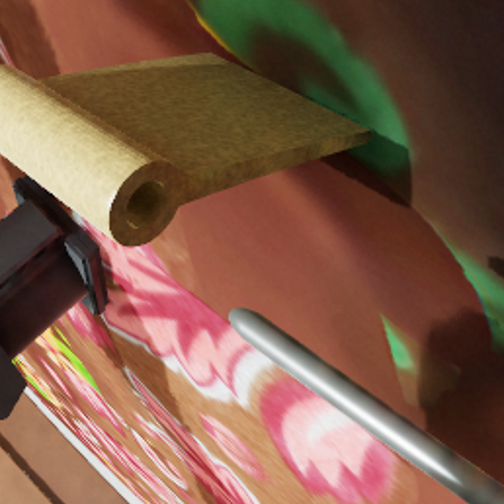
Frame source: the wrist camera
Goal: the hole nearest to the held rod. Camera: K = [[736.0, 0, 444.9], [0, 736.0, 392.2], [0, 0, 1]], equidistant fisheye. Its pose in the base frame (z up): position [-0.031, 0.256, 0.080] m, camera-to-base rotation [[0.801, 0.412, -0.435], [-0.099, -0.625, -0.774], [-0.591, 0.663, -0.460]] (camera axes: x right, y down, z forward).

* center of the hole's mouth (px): (146,204)
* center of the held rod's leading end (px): (232,312)
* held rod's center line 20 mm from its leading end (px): (331,385)
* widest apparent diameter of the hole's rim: 53 px
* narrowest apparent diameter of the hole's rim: 34 px
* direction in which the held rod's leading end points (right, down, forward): [-0.80, -0.54, 0.26]
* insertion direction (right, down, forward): [-0.80, -0.54, 0.25]
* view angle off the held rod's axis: 58°
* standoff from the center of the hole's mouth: 21 mm
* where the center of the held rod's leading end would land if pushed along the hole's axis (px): (146,249)
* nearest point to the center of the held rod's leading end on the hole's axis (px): (236,266)
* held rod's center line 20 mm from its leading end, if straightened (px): (332,384)

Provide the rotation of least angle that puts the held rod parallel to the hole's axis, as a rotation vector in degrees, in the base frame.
[0, 0, 0]

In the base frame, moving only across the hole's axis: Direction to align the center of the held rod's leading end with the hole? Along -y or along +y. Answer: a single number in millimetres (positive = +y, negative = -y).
8

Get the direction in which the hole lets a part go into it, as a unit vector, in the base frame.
[-0.98, 0.22, 0.00]

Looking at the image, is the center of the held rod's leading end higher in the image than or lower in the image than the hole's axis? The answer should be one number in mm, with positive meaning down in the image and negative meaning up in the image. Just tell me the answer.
6

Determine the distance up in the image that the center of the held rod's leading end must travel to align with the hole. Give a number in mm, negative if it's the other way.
6

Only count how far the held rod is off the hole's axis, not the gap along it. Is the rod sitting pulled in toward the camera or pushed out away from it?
Pushed out away from the camera, 6 mm.

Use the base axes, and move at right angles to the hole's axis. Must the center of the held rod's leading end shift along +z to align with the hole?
no
